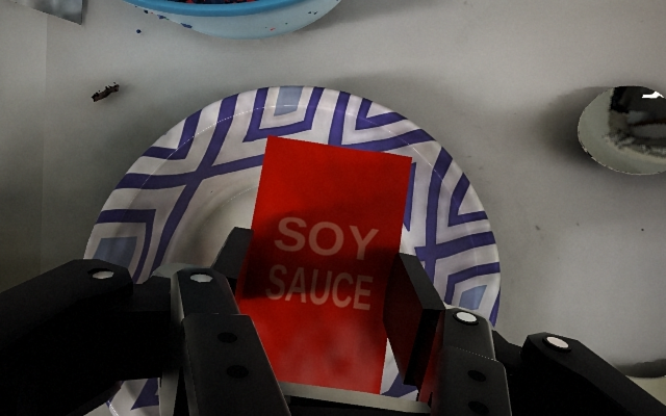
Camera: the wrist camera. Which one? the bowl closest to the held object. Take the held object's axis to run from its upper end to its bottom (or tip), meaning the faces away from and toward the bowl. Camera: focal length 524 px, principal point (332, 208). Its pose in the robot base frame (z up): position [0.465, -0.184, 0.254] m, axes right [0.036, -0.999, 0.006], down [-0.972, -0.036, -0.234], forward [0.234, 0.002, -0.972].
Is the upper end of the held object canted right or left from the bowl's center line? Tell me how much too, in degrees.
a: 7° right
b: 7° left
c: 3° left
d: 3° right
a
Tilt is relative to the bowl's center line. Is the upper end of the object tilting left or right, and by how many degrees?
Right, 7 degrees
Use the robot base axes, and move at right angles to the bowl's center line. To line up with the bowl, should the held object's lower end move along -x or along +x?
+x
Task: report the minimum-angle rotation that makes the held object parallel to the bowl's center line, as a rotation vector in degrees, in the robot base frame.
[-7, 2, 0]
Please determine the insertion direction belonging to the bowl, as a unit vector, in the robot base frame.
[0.00, 0.00, -1.00]
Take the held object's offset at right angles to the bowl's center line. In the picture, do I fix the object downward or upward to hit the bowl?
Fix it upward in the picture.
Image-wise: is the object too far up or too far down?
Too far down
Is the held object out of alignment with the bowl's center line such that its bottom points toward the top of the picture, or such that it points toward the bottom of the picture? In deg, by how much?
3° up
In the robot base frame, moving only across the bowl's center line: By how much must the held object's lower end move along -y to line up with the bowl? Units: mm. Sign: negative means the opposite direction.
-11.2
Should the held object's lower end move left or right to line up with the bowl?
Left
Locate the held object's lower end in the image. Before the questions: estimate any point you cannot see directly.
(318, 277)
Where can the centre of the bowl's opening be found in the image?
(288, 278)
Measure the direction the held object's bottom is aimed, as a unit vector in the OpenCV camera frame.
[-0.13, 0.19, 0.97]
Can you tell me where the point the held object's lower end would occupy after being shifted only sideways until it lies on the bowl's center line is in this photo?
(282, 270)
